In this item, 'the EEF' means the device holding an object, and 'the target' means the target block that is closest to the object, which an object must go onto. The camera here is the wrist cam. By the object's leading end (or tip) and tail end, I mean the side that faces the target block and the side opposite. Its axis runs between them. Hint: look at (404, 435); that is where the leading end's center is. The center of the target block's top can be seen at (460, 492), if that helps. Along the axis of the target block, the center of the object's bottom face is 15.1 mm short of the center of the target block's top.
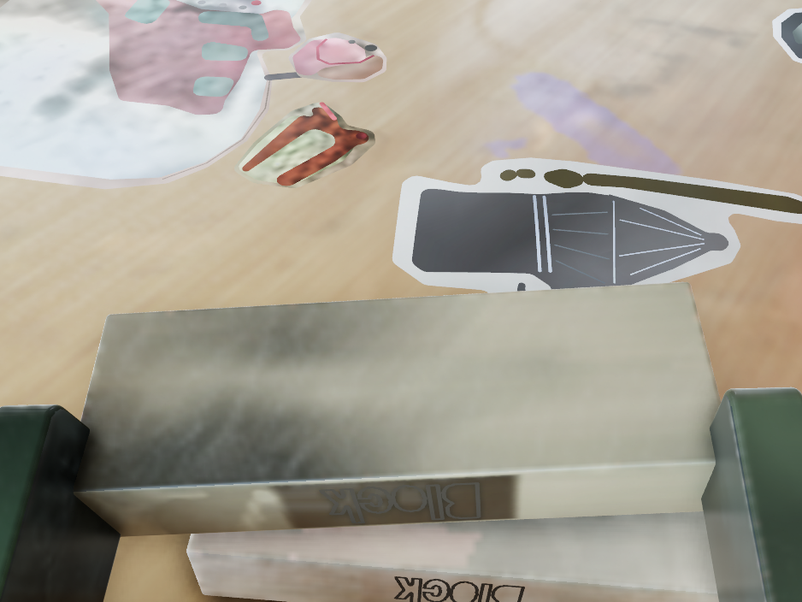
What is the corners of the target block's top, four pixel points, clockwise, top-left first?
(224, 401), (706, 438), (736, 599), (181, 554)
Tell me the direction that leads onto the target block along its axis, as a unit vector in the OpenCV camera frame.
[-0.03, 0.68, 0.73]
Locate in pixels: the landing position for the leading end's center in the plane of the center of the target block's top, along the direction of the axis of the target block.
(402, 491)
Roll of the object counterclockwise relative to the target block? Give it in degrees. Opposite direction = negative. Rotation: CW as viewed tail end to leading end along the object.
+5
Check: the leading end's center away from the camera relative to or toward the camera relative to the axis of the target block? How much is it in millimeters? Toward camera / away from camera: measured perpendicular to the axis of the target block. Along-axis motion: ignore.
1 mm toward
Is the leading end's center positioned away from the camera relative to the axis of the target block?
No
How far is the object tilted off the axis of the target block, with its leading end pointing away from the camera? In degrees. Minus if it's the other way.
+7
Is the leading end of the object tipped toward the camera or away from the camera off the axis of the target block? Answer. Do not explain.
Away
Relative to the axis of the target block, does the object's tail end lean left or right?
Left
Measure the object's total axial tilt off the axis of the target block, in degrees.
9
